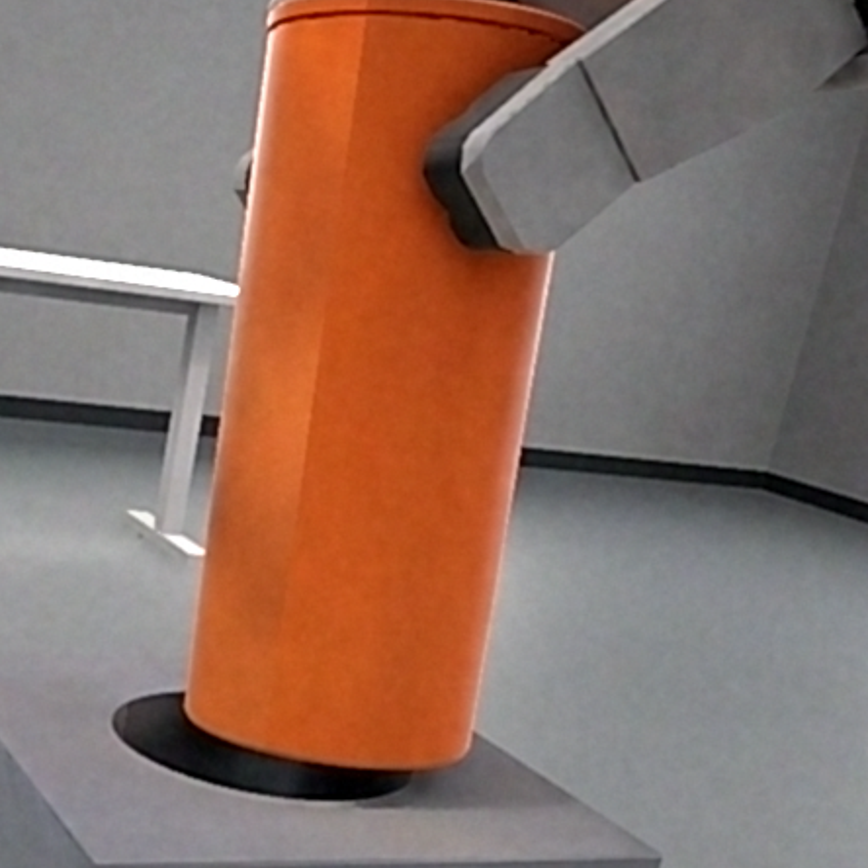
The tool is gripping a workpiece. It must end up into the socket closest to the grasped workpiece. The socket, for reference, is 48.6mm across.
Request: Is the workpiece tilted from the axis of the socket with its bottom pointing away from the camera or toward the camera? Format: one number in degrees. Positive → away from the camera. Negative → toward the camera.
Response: -4
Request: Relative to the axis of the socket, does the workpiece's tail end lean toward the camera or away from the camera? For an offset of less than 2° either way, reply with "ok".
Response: Away
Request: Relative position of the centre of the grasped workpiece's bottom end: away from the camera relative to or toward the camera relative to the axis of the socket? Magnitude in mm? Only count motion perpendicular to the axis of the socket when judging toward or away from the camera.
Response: Toward, 0.3 mm
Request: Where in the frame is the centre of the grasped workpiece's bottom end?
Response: (324,728)
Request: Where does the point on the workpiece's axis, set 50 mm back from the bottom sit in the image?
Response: (371,412)
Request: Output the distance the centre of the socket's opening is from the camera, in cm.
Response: 25.7 cm
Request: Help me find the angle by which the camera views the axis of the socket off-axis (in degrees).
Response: 71°
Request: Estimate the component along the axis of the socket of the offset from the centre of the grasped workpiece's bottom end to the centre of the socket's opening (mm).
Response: 4.6 mm
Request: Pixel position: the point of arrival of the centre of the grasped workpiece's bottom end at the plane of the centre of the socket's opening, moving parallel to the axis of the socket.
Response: (319,755)
